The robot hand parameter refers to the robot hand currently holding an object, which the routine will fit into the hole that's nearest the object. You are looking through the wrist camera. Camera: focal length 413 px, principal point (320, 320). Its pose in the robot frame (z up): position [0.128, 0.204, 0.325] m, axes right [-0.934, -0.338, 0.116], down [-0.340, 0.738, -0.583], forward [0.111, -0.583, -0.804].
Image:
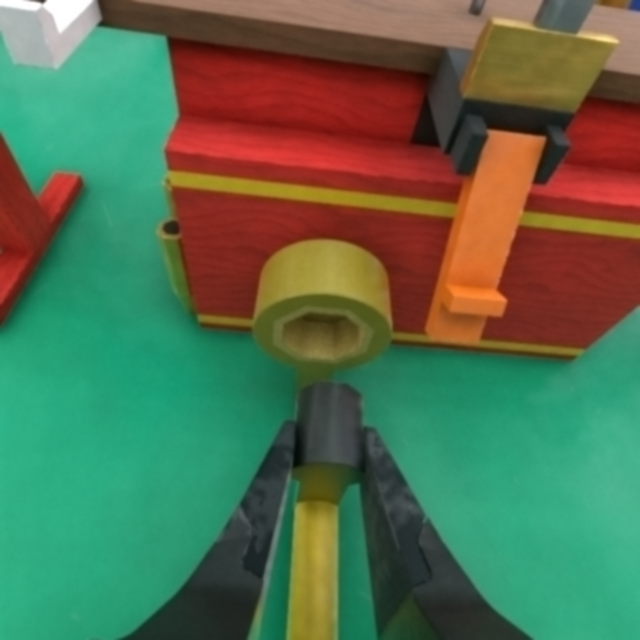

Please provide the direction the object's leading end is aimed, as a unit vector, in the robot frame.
[0.30, -0.95, -0.06]
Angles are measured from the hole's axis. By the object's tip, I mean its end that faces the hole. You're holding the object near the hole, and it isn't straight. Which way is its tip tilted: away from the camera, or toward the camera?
away
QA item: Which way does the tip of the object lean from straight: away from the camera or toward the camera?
The tip leans 3.6° away from the camera.
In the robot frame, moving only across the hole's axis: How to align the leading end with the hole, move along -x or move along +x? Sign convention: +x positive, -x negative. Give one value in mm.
4.3
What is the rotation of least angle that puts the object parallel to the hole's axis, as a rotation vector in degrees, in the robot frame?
[-3, -1, 0]
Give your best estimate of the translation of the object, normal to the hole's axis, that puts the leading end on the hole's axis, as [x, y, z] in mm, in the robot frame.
[4.3, 1.4, 13.9]
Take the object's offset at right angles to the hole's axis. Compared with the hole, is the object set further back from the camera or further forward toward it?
Further back
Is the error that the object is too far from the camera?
Yes
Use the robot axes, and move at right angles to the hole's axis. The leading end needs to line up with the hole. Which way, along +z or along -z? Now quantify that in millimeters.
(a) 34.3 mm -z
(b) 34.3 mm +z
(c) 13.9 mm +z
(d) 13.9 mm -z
c
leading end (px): (328, 397)
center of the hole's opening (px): (322, 337)
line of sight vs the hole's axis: 56.3°
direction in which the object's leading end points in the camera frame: [0.03, -0.77, 0.64]
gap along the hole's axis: 15.3 mm
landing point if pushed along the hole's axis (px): (329, 359)
